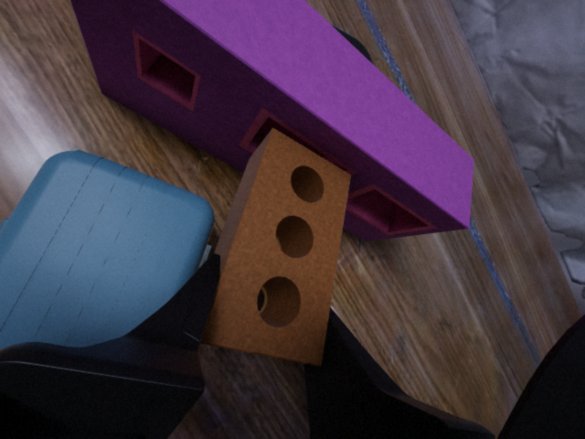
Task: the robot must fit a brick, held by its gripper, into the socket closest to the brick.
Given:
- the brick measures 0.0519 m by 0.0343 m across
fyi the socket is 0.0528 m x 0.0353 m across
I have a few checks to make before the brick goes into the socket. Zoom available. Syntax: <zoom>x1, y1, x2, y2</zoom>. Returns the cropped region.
<zoom>130, 40, 450, 360</zoom>
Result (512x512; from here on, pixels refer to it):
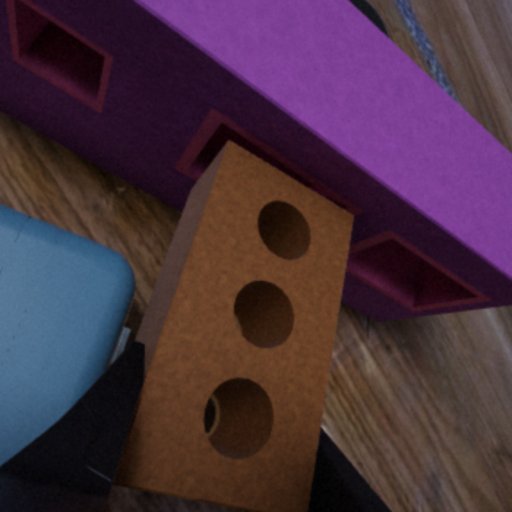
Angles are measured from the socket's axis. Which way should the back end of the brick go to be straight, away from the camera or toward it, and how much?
Away from the camera, 3.8 degrees.
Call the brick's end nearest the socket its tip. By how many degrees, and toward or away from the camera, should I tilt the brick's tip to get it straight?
3.8 degrees, toward the camera.
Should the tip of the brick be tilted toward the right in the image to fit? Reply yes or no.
yes
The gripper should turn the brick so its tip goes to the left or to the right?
So the tip goes to the right.
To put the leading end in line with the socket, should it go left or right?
Left
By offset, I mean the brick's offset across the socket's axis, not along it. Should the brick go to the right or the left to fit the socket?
It should go to the left.
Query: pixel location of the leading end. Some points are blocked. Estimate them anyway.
(270, 201)
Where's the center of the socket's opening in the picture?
(264, 188)
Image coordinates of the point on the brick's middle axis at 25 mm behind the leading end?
(255, 260)
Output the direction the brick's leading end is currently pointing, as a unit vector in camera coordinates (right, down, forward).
[0.22, -0.89, 0.40]
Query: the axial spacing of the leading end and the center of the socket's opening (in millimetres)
4.6 mm
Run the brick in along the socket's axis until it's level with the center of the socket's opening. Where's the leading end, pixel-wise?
(274, 191)
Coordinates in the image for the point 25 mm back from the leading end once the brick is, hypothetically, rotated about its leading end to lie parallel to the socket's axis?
(248, 260)
